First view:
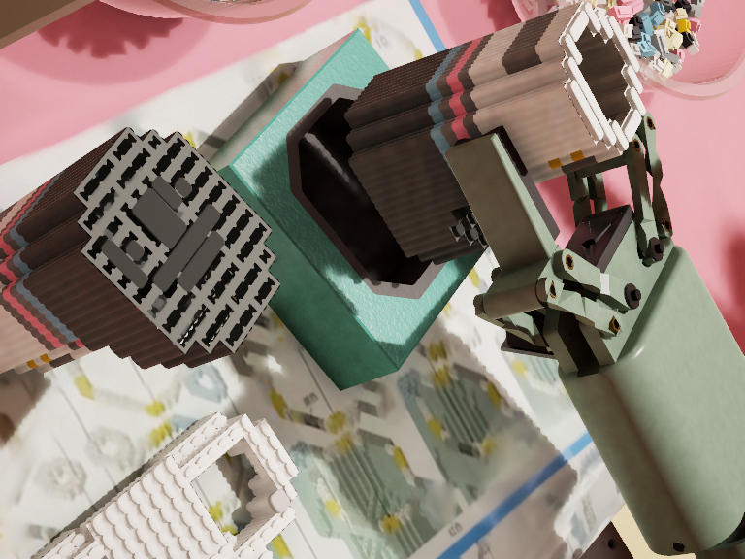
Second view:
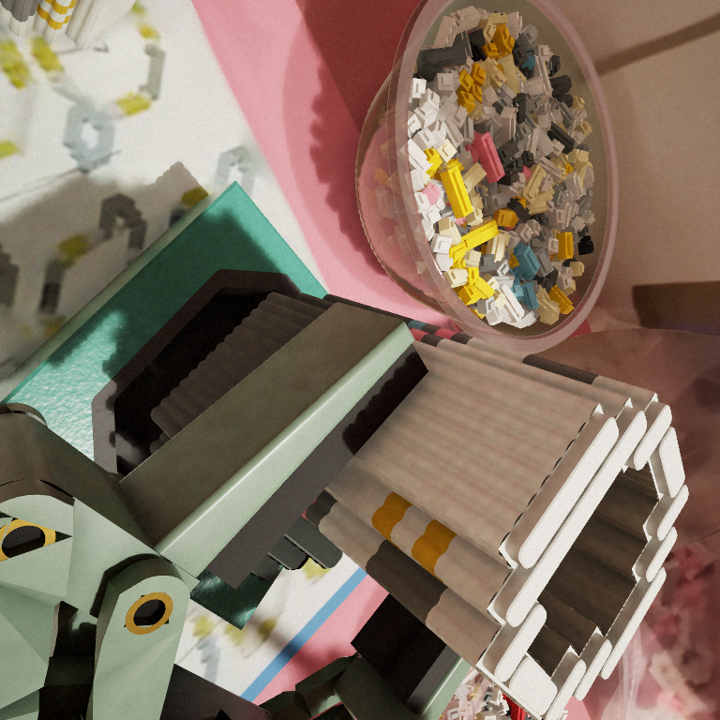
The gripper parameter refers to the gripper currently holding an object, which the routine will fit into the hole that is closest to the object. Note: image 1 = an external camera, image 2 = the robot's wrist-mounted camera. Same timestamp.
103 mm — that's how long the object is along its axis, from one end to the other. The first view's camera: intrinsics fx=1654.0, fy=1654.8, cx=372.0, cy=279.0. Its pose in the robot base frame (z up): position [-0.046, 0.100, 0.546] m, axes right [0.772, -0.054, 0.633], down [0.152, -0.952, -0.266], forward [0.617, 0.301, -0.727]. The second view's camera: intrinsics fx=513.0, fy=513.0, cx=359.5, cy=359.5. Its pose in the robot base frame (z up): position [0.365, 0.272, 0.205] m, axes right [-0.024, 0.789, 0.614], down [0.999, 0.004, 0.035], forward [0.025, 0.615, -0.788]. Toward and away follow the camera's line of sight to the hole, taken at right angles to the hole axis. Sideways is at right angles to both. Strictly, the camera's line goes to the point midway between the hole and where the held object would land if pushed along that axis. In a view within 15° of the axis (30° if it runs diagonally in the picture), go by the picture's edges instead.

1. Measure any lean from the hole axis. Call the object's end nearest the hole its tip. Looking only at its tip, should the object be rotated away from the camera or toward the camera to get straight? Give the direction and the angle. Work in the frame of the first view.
Away from the camera, 11°
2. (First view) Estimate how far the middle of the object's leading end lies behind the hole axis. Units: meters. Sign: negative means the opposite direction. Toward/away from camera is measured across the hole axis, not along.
0.0025
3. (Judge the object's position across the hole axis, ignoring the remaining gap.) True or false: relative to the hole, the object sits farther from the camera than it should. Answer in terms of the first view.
True
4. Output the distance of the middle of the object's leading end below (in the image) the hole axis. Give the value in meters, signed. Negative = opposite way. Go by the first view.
-0.0025
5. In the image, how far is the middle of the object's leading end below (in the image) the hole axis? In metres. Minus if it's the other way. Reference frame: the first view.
-0.0025
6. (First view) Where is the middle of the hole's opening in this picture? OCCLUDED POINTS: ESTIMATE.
(376, 191)
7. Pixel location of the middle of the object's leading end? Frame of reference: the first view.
(405, 170)
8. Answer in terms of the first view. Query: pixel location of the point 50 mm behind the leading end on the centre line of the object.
(504, 137)
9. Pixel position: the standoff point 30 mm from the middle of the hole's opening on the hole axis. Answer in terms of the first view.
(422, 169)
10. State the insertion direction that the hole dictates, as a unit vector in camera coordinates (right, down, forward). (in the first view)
[-0.63, 0.27, 0.73]
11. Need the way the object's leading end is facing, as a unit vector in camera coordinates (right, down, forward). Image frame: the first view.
[-0.78, 0.23, 0.58]
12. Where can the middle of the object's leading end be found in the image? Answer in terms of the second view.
(278, 415)
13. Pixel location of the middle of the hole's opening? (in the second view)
(242, 406)
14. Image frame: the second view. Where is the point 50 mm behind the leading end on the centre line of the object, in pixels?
(375, 482)
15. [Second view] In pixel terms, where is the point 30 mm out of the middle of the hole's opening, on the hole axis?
(286, 417)
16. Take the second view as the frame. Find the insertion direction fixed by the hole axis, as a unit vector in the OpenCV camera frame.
[-0.61, -0.03, 0.79]
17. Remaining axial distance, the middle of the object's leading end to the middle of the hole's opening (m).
0.0189 m
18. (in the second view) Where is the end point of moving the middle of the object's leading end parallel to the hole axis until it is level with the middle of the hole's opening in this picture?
(251, 408)
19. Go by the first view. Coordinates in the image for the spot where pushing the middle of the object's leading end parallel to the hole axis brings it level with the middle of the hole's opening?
(377, 184)
